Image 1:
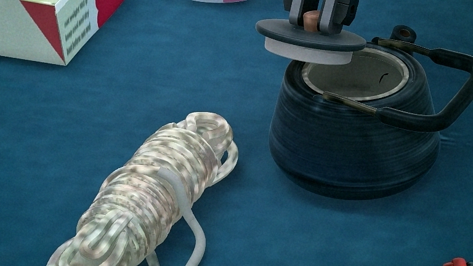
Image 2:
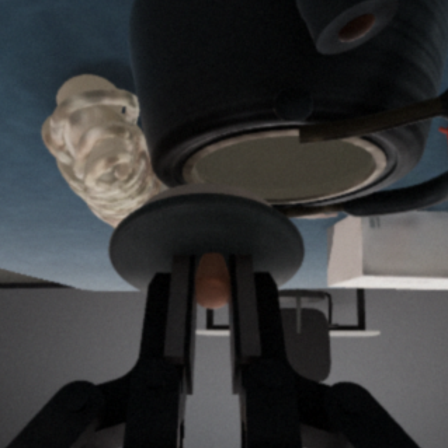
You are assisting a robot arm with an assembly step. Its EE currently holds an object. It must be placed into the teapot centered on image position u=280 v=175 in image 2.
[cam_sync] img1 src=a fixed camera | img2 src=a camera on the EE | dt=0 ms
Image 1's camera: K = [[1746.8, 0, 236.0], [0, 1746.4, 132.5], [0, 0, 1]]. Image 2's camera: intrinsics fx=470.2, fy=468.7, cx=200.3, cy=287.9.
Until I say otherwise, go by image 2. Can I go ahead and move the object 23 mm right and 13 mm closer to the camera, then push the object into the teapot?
No. Tilt the object's back end 20.9° farther from the camera, pivoting on its leading end. Then make that move, and slide it straight in.
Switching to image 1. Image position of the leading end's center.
[307, 54]
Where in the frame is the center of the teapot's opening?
[355, 72]
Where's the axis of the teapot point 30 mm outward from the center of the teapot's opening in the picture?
[356, 25]
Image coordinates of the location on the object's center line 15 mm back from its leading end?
[312, 27]
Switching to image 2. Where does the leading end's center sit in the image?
[206, 230]
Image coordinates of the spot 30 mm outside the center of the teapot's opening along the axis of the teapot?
[281, 273]
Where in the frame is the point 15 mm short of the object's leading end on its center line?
[206, 269]
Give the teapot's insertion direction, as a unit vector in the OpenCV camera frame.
[0.01, -0.99, 0.12]
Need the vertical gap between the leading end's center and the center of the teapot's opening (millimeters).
14
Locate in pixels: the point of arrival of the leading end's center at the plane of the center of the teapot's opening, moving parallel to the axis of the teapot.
[206, 191]
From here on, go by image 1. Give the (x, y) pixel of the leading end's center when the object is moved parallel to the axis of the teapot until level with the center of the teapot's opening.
[307, 75]
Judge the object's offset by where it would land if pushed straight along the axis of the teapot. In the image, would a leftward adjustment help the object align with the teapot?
No
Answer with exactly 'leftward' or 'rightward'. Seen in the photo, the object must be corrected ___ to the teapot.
rightward
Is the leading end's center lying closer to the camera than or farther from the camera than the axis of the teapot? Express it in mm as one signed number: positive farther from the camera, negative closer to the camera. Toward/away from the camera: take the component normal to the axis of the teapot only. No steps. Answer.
-4
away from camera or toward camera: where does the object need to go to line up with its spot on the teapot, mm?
away from camera, 4 mm
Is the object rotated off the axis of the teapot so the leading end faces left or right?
Left
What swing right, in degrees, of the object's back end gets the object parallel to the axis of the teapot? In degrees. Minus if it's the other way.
-9.0
